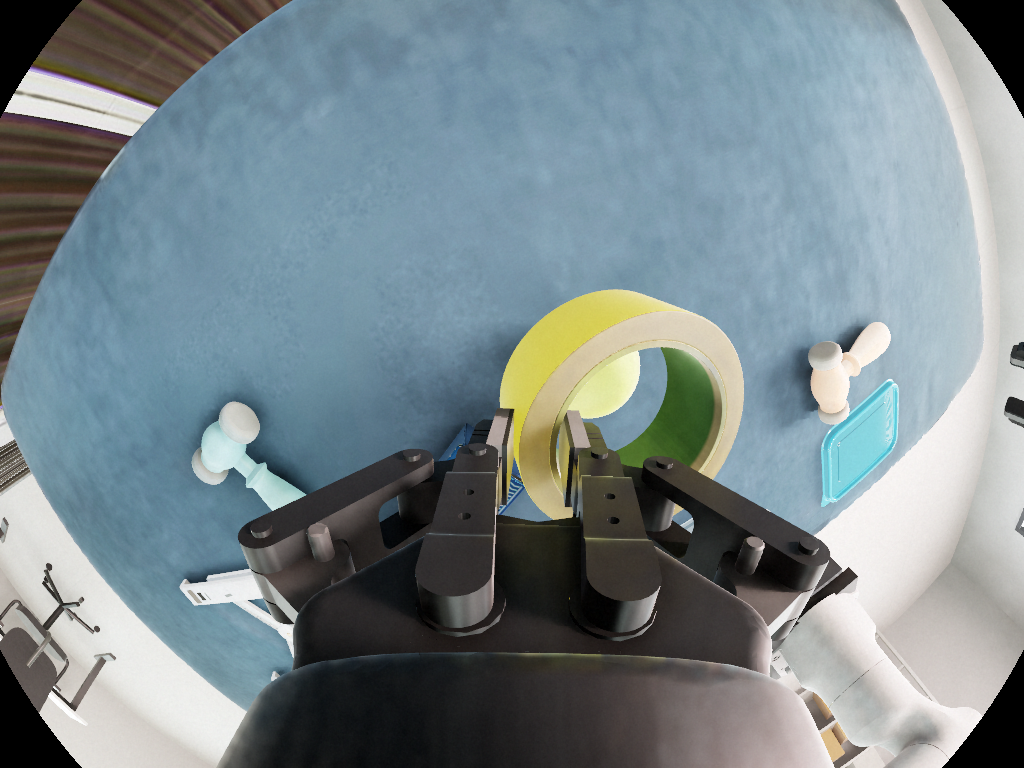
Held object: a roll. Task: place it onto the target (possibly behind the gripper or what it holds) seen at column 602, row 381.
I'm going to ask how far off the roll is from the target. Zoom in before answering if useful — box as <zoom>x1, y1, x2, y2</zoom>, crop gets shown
<zoom>460, 220, 740, 500</zoom>
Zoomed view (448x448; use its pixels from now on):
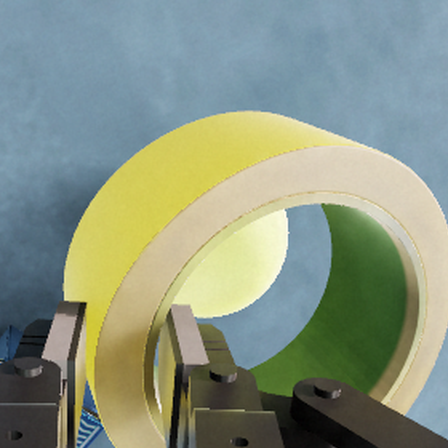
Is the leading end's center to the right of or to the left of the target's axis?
Left
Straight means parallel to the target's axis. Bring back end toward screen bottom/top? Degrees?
Toward screen top, 4°
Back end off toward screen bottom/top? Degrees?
Toward screen bottom, 4°
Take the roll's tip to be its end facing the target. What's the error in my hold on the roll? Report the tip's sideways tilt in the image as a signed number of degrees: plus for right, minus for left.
-5°
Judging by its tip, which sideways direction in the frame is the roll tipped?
Left
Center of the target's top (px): (228, 258)
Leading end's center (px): (228, 273)
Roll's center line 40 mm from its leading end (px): (283, 331)
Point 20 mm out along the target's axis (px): (246, 277)
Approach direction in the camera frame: [-0.08, -0.30, 0.95]
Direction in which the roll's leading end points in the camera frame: [-0.17, -0.36, 0.92]
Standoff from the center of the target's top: 17 mm
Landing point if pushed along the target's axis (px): (213, 257)
